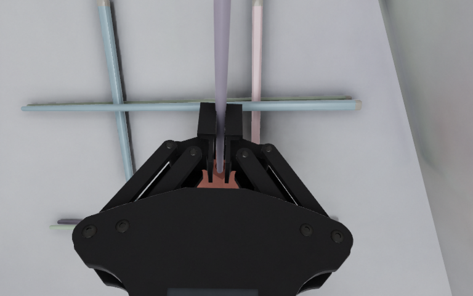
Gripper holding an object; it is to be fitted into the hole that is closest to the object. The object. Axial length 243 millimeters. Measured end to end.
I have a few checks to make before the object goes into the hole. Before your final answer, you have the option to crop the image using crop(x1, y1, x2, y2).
crop(160, 140, 260, 240)
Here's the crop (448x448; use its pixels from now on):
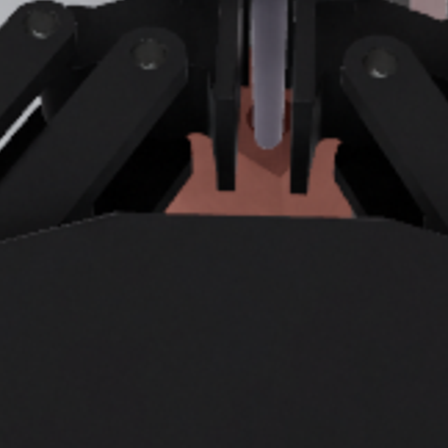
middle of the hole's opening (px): (271, 116)
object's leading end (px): (268, 141)
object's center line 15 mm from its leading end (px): (269, 70)
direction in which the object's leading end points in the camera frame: [-0.05, 0.63, 0.78]
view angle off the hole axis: 35.9°
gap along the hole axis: 2.1 mm
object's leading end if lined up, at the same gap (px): (270, 107)
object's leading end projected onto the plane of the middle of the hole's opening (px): (269, 150)
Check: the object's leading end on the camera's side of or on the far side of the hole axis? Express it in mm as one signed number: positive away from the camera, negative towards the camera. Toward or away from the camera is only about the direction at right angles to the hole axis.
-5.4
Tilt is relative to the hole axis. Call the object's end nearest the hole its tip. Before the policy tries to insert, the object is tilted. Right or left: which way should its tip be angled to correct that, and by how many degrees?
Right, 3.6 degrees
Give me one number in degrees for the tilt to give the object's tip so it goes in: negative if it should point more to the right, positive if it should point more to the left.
-3.6°
